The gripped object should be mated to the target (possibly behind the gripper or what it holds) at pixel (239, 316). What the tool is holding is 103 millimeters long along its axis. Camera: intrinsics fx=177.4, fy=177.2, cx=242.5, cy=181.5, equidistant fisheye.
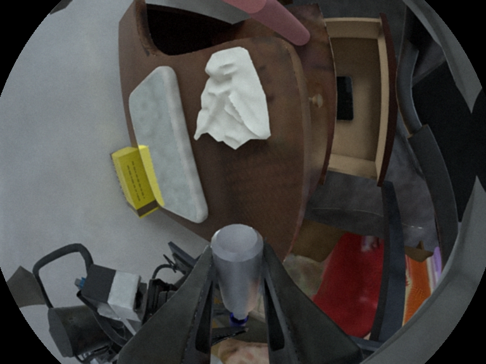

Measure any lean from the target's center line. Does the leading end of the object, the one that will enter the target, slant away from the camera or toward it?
toward
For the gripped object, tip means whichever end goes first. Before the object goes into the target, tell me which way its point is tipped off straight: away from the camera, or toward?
Toward
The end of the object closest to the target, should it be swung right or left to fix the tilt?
It should be swung left.
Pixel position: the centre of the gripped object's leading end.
[240, 313]
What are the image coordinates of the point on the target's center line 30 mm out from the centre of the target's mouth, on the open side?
[242, 307]
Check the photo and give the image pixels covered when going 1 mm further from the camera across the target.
0.9
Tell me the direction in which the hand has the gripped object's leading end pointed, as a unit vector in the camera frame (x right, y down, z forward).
[0.01, 0.89, 0.45]
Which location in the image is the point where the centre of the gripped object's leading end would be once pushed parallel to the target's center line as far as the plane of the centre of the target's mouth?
[239, 316]
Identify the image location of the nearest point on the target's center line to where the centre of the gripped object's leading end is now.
[240, 313]
